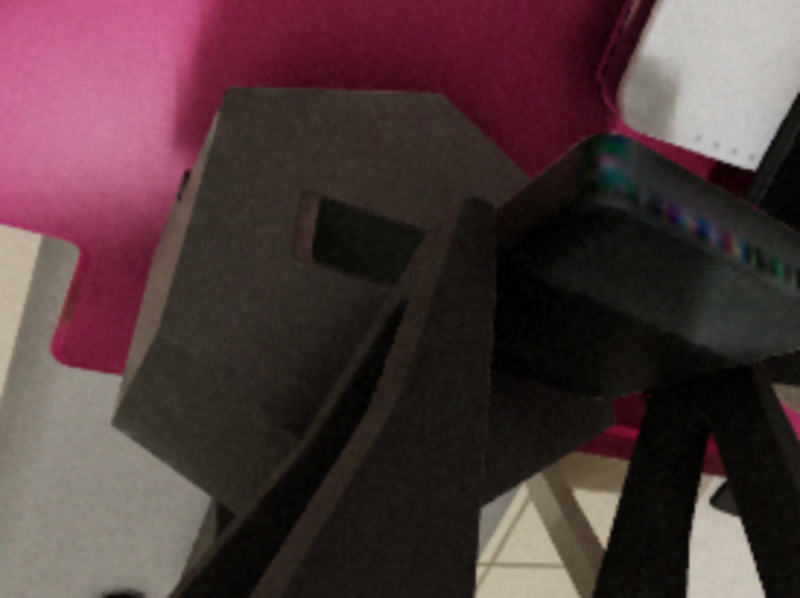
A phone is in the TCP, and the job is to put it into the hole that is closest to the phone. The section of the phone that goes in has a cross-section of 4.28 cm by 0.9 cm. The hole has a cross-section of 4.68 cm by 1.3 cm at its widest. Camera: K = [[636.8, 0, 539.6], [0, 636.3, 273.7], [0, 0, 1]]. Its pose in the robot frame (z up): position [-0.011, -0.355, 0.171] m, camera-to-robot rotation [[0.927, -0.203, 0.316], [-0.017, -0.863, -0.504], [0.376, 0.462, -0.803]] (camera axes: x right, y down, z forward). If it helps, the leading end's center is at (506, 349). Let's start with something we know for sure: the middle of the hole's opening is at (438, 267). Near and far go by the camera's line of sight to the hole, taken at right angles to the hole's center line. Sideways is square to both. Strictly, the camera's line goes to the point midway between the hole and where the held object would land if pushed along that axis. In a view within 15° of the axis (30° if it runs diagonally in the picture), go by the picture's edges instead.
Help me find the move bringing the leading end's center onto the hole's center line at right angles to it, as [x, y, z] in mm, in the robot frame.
[-4.7, 13.4, -14.1]
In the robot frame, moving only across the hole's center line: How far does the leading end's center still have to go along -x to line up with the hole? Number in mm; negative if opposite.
4.7
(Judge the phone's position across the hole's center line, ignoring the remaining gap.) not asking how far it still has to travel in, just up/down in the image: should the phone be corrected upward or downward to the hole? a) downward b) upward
b
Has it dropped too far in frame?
Yes
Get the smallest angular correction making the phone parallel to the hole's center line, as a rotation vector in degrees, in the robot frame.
[-8, 7, -4]
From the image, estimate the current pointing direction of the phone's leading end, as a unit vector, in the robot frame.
[-0.32, -0.66, -0.68]
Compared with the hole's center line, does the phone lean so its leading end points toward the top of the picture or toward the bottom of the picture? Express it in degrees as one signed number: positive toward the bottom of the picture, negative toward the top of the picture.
-4
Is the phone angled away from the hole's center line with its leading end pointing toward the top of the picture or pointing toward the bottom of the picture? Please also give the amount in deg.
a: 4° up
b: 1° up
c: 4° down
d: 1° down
a
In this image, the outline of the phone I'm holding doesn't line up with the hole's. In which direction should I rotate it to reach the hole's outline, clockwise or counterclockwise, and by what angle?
Counterclockwise, 6°.
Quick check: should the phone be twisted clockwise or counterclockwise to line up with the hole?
counterclockwise
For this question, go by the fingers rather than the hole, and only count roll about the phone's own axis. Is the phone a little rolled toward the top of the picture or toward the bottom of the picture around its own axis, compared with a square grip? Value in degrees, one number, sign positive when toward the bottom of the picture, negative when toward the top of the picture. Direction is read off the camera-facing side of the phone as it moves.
2
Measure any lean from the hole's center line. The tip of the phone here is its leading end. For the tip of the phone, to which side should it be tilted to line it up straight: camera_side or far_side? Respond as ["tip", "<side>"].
["tip", "camera_side"]
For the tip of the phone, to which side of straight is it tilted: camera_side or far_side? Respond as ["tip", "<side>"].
["tip", "far_side"]
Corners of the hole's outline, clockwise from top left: (319, 197), (536, 272), (540, 326), (310, 259)
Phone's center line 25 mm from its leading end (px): (591, 310)
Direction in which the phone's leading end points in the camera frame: [-0.54, 0.32, 0.78]
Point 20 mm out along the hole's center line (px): (497, 210)
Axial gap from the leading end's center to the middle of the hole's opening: 5.2 mm
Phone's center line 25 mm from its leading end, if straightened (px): (599, 285)
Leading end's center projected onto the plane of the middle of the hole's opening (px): (490, 360)
